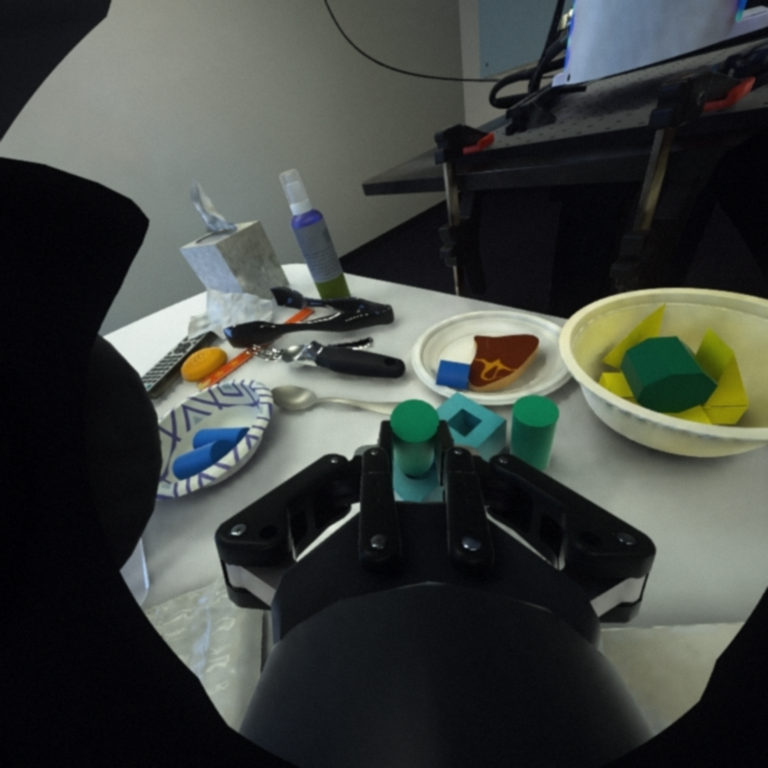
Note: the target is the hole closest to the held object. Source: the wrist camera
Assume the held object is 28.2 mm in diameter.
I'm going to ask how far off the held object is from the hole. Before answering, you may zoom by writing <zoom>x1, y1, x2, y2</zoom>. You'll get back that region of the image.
<zoom>330, 350, 460, 480</zoom>
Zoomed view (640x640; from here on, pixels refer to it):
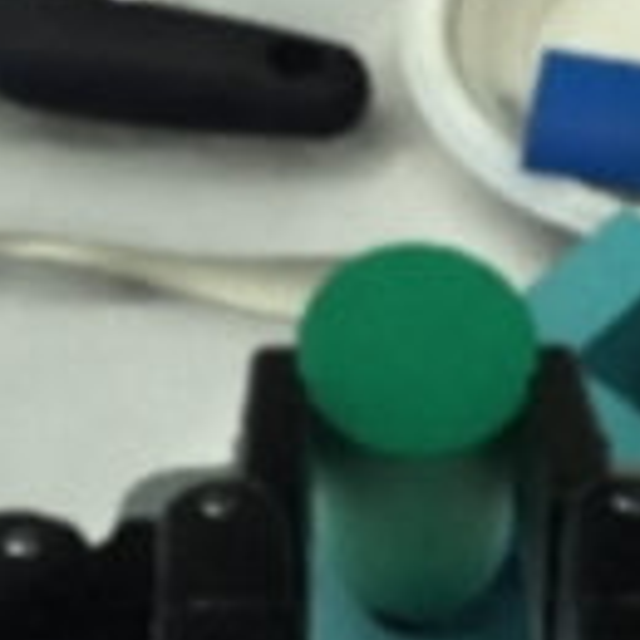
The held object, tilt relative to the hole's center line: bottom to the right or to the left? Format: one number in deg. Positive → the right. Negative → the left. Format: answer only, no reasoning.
-7
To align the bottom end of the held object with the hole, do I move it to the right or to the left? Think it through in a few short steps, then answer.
Bottom at (410, 525), hole at (438, 550)
Gap along the axis ≈ 6.8 mm
Pushed straight in, it lands at (419, 550)
Its miss has a component of 17.7 px to the left
Scale that way ≈ 6.6 px/mm
Offset = 17.7 / 6.6 = 2.7 mm
So: right
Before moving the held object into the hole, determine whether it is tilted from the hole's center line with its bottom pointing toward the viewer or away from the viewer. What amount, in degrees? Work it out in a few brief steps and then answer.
Bottom at (410, 525)
50 mm back along its center line: (415, 375)
If it were straight, that would be at (338, 307)
The difference has a component of 77.6 px toward the viewer
At about 6.13 px/mm, that's 77.6 / 6.13 = 12.7 mm
Its upper end leans asin(12.7 / 50) = 15° that way, so its bottom points away from the viewer
So: 15 deg away
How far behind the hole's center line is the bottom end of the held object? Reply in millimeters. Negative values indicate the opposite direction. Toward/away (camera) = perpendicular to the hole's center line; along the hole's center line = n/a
1.2
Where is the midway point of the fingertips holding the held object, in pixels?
(414, 415)
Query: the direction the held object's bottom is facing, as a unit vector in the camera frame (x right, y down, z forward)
[0.07, 0.56, 0.83]
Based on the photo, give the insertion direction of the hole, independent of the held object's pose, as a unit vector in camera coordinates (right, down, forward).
[0.25, 0.71, 0.66]
